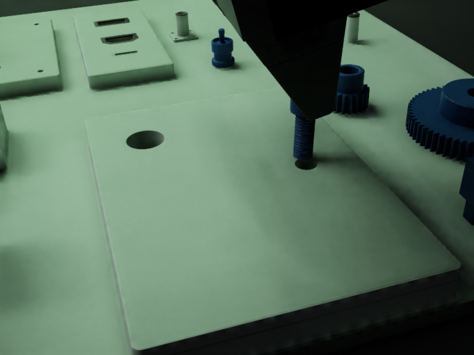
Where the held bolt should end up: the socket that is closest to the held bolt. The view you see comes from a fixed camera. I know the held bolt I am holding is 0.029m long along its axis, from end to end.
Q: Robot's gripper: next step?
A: Move the held bolt 1.5 mm to the right and 4.9 mm nearer to the camera. Then slide it straight in.
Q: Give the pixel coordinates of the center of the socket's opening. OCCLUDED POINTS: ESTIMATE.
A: (306, 163)
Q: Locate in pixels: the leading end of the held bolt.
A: (302, 155)
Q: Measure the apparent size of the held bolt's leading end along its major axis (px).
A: 20
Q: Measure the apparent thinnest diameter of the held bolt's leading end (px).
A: 10
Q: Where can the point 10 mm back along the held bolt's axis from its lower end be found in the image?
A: (304, 133)
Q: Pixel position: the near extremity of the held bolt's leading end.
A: (302, 160)
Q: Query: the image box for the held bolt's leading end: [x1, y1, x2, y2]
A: [292, 150, 312, 160]
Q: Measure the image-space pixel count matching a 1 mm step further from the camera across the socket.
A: 1.3
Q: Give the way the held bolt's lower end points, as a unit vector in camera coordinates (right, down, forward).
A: [0.00, 0.84, 0.54]
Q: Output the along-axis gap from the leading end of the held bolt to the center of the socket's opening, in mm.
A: 1.1
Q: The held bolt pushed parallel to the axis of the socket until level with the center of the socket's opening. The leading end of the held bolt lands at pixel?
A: (302, 157)
